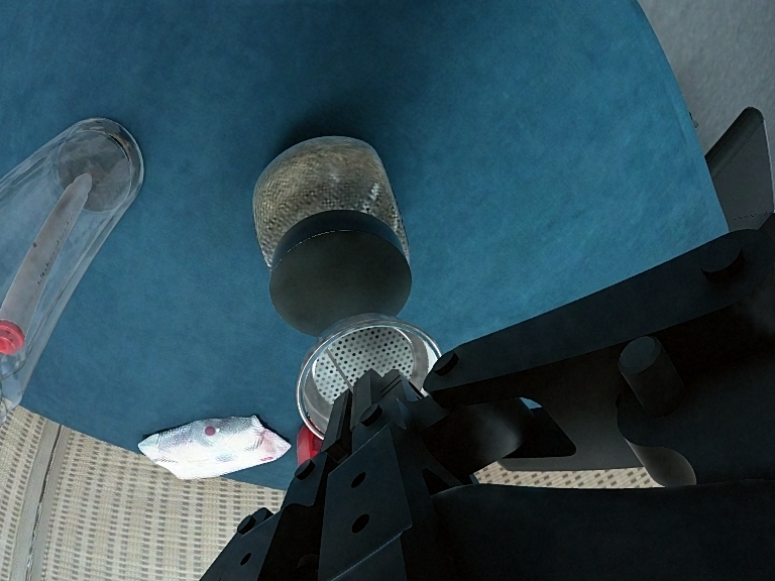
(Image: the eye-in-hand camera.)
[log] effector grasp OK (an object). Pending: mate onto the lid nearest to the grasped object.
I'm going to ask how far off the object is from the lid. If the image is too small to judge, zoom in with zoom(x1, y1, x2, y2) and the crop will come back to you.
zoom(240, 170, 540, 470)
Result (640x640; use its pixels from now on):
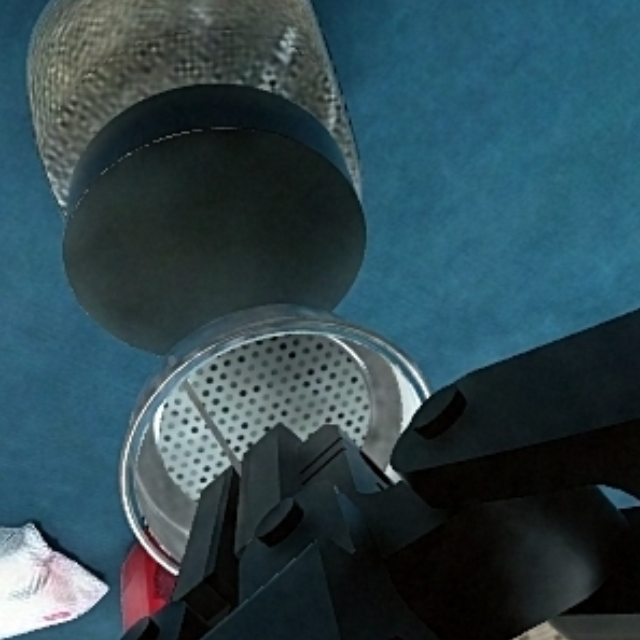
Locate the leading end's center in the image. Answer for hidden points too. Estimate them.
[266, 428]
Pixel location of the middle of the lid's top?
[216, 258]
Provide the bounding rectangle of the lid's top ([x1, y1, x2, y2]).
[63, 127, 366, 362]
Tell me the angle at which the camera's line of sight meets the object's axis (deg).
33°
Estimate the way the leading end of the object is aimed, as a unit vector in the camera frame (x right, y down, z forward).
[-0.28, -0.31, 0.91]
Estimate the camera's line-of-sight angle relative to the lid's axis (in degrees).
41°
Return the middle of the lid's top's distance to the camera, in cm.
17.2 cm
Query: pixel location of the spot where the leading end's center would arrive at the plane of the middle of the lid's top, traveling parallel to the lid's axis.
[236, 249]
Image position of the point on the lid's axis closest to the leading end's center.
[241, 437]
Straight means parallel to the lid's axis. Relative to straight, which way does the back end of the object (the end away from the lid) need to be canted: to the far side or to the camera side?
Far side
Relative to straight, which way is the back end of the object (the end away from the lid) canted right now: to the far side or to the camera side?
Camera side
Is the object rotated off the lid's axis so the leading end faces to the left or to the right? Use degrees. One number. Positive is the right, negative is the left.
-8
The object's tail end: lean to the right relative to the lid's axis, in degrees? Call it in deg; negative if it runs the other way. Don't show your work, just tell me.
8
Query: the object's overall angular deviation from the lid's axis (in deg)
22°
